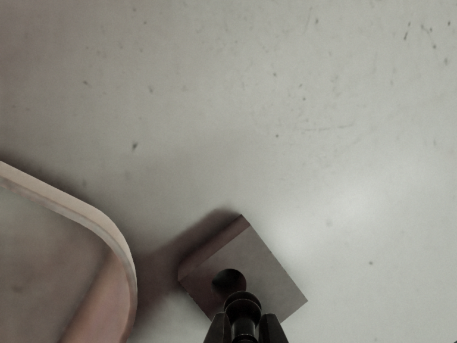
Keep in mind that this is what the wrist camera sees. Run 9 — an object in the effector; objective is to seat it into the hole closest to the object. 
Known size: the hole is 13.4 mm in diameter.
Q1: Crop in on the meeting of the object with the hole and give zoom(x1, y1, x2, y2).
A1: zoom(170, 223, 290, 343)
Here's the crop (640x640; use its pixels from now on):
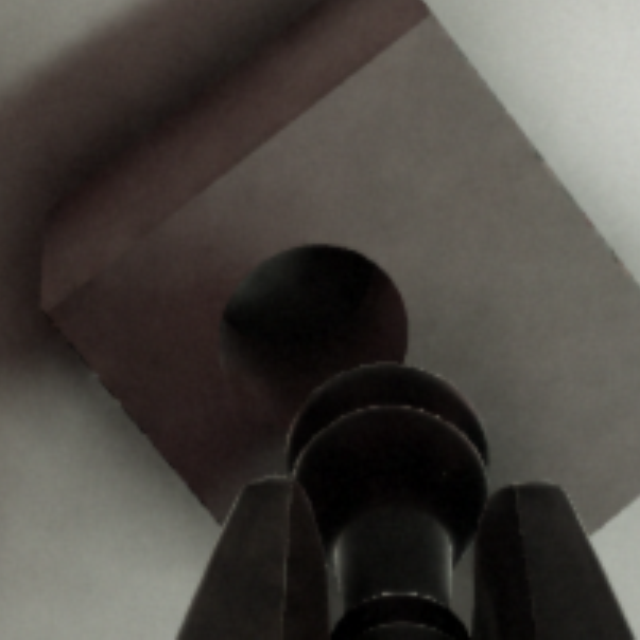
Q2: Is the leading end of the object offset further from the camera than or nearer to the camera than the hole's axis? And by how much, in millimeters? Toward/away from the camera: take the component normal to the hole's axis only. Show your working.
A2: Leading end at (386, 445), hole at (314, 338)
Gap along the axis ≈ 11.1 mm
Pushed straight in, it lands at (357, 367)
Its miss has a component of 42.7 px further from the camera
Scale that way ≈ 13.63 px/mm
Offset = 42.7 / 13.63 = 3.1 mm
=> Further, 3.1 mm
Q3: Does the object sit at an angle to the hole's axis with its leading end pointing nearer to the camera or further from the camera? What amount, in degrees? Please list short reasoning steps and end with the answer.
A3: Leading end at (386, 445)
10 mm back along its center line: (393, 562)
If it were straight, that would be at (418, 532)
The difference has a component of 21.3 px further from the camera
At about 16.29 px/mm, that's 21.3 / 16.29 = 1.3 mm
Its rear end leans asin(1.3 / 10) = 7° that way, so its leading end points nearer to the camera
=> Nearer, 7°
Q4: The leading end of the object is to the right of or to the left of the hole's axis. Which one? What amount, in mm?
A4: Right, 2.2 mm
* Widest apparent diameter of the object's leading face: 200 px
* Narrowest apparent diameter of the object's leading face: 170 px
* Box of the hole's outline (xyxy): [218, 244, 408, 431]
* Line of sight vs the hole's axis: 26°
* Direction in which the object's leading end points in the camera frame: [0.00, -0.26, 0.97]
